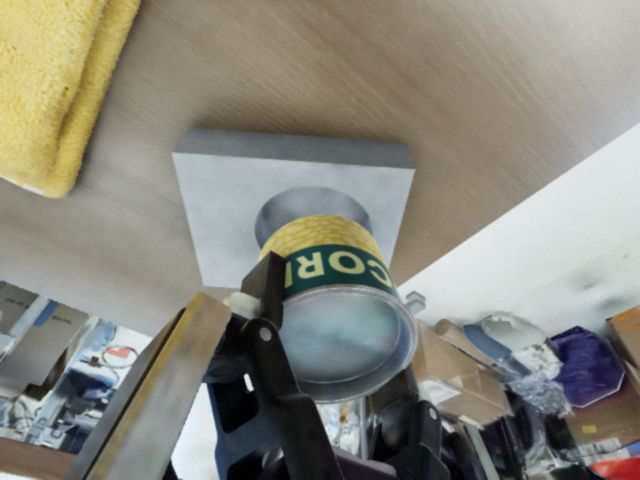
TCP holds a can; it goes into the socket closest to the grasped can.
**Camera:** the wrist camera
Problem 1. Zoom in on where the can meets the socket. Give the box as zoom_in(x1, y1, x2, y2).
zoom_in(150, 110, 480, 440)
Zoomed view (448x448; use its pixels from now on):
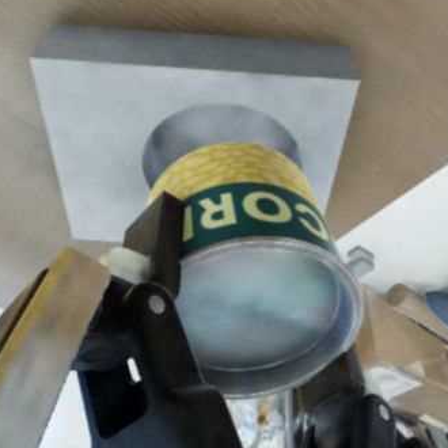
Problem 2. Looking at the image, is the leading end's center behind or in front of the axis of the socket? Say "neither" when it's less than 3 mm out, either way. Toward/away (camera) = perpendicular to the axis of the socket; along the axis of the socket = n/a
neither
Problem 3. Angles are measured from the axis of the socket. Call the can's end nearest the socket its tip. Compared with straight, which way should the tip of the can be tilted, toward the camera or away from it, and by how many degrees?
Toward the camera, 10°
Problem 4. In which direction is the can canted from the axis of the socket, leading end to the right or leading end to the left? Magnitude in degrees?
left, 8°
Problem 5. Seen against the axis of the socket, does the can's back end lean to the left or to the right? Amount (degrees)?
right, 8°
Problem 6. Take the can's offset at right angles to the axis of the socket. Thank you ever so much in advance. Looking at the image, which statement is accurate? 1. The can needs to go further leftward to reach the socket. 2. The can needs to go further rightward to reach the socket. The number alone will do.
1
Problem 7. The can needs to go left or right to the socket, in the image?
Left
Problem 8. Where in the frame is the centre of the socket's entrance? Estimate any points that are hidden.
(222, 170)
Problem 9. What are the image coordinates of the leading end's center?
(230, 214)
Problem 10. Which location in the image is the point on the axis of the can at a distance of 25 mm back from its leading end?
(238, 258)
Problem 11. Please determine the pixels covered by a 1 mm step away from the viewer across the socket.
1.8
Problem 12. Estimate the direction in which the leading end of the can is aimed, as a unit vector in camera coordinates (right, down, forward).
[-0.11, -0.52, 0.85]
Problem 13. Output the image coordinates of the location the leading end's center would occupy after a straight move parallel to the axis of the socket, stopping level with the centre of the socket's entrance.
(232, 171)
